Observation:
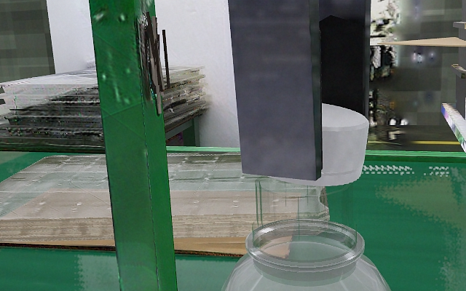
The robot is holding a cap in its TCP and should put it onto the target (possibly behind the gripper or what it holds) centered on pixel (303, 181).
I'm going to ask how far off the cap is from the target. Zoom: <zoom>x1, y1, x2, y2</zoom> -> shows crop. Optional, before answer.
<zoom>190, 60, 400, 270</zoom>
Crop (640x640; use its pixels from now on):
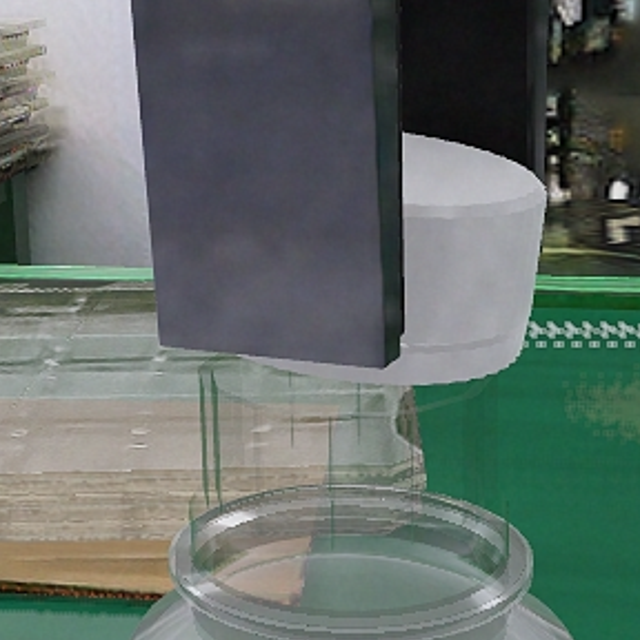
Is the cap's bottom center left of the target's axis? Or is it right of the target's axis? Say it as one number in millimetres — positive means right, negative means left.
0.3
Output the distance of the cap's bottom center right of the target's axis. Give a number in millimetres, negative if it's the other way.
0.3
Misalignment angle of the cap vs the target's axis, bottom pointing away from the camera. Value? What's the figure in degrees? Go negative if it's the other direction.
2.5
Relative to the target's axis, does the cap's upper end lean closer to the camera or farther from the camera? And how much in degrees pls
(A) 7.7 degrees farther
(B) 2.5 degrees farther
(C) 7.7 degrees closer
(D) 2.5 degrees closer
D
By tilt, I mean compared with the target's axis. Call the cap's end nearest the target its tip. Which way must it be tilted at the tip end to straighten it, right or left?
right
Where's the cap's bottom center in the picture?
(346, 321)
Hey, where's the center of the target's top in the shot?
(345, 369)
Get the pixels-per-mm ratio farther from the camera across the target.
2.7
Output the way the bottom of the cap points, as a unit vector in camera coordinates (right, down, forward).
[-0.08, 0.95, 0.29]
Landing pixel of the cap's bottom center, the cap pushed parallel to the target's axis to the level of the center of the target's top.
(347, 368)
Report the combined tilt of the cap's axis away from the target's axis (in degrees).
8.1 degrees
